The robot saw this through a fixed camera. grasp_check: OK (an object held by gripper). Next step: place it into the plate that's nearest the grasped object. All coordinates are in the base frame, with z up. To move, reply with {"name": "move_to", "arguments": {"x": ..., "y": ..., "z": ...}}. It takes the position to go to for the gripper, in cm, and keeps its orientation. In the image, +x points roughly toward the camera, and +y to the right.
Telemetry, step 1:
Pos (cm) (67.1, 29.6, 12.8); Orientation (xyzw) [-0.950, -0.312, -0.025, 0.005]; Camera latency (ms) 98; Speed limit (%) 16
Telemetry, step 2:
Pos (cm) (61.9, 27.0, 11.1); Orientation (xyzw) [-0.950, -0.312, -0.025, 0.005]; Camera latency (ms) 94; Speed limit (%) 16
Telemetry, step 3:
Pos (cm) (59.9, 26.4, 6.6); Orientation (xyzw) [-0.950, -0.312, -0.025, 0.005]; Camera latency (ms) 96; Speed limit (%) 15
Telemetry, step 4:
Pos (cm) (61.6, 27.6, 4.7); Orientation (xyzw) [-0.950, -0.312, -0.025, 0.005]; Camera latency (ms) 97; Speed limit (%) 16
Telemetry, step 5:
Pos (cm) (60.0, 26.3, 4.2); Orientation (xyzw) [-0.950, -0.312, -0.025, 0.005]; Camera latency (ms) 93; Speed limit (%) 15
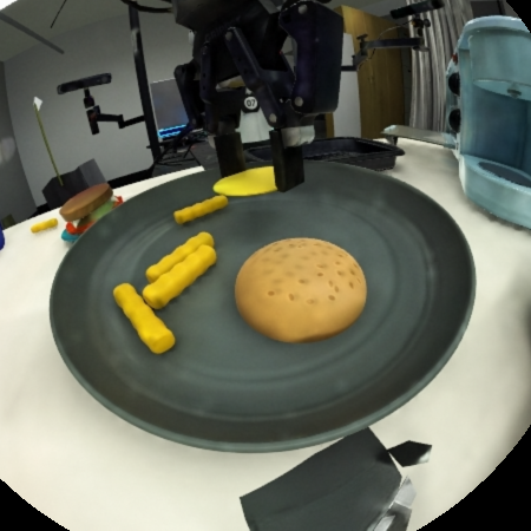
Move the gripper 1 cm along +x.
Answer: {"name": "move_to", "arguments": {"x": 61.0, "y": 26.3, "z": 4.2}}
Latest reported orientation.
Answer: [-0.950, -0.312, -0.025, 0.005]
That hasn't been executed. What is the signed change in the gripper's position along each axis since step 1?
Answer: (-7.1, -3.3, -8.6)
